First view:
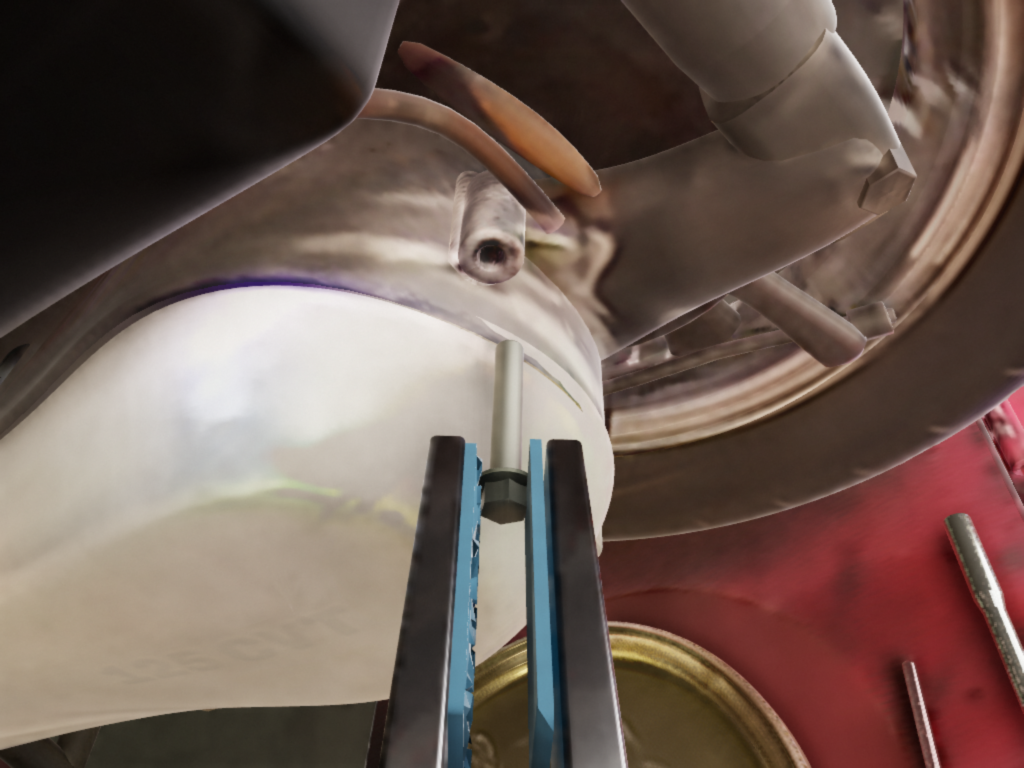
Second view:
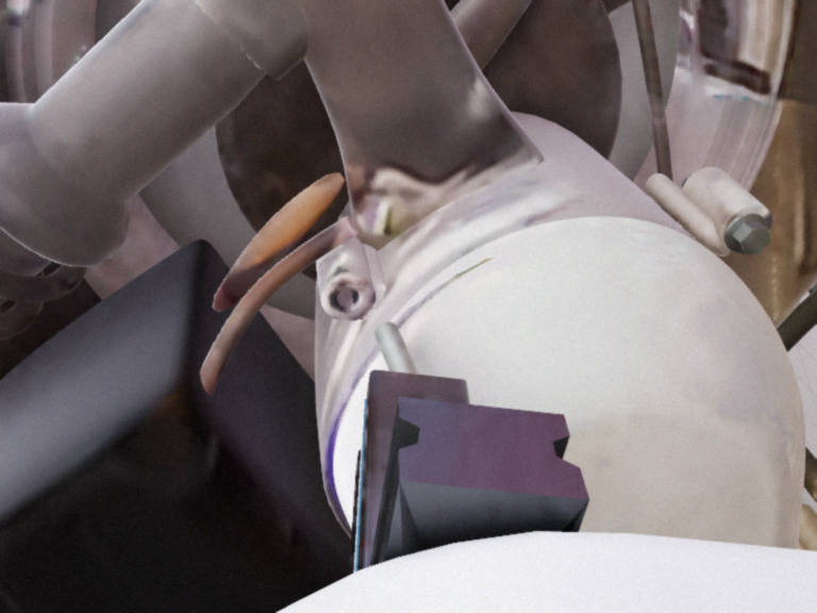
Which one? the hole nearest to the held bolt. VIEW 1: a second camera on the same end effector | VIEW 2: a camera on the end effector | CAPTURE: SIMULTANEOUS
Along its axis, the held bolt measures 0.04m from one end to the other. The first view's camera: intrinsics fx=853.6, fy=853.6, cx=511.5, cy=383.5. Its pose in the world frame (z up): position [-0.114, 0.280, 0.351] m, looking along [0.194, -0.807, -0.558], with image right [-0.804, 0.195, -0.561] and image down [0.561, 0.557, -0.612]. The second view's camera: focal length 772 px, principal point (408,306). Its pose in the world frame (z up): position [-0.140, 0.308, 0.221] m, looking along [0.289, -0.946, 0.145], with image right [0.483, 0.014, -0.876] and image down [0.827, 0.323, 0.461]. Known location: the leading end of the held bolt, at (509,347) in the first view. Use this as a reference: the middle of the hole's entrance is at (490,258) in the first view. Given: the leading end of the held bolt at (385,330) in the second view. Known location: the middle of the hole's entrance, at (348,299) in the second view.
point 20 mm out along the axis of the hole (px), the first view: (484,315)
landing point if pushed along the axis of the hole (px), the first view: (514,283)
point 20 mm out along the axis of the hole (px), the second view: (355,343)
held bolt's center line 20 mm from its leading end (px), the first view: (507,424)

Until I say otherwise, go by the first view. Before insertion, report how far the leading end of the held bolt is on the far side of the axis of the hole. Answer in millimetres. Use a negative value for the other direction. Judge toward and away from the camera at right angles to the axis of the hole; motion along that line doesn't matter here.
6

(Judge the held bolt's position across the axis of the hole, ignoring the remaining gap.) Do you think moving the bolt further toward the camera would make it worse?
No

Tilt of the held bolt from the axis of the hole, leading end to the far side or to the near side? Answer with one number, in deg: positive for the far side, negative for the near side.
-7

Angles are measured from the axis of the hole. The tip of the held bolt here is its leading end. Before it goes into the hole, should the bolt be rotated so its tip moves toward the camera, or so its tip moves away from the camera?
It should be rotated so its tip moves away from the camera.
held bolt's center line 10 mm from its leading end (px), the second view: (396,354)
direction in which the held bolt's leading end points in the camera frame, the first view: [0.02, -0.77, 0.63]
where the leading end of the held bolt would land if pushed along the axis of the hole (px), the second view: (375,283)

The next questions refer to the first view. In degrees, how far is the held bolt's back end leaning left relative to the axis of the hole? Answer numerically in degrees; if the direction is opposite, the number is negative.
-2

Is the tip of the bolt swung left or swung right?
It's swung left.
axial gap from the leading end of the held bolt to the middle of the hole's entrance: 22 mm
